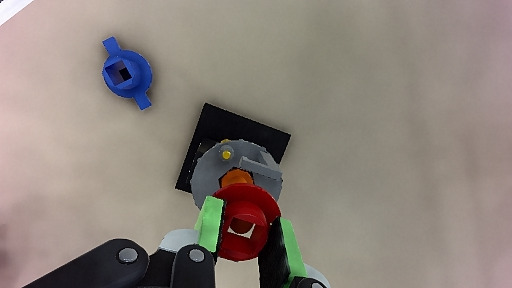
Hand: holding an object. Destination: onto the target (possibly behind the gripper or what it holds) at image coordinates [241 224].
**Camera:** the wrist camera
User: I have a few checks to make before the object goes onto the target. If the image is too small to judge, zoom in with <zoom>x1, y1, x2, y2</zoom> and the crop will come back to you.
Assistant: <zoom>180, 160, 300, 280</zoom>
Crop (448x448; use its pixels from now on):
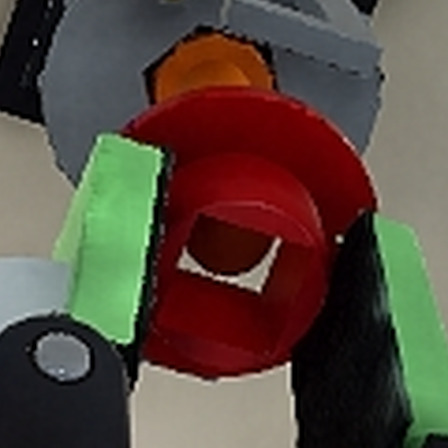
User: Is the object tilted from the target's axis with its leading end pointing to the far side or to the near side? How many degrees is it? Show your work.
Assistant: Leading end at (228, 226)
10 mm back along its center line: (232, 262)
If it were straight, that would be at (232, 262)
The difference has a component of 0.5 px to the near side
At about 7.35 px/mm, that's 0.5 / 7.35 = 0.1 mm
Its tail end leans asin(0.1 / 10) = 1° that way, so its leading end points to the far side
Final answer: far side, 1°
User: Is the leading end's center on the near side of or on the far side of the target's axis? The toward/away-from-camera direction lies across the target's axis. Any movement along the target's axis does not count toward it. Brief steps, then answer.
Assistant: Leading end at (228, 226), target at (231, 239)
Gap along the axis ≈ 0.4 mm
Pushed straight on, it lands at (228, 224)
Its miss has a component of 14.7 px to the near side
Scale that way ≈ 6.85 px/mm
Offset = 14.7 / 6.85 = 2.1 mm
Final answer: near side
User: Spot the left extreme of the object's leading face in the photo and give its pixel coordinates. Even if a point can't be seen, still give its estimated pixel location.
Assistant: (78, 246)
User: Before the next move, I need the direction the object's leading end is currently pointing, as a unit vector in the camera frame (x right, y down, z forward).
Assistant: [-0.11, -0.18, 0.98]
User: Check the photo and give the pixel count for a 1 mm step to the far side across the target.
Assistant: 6.8
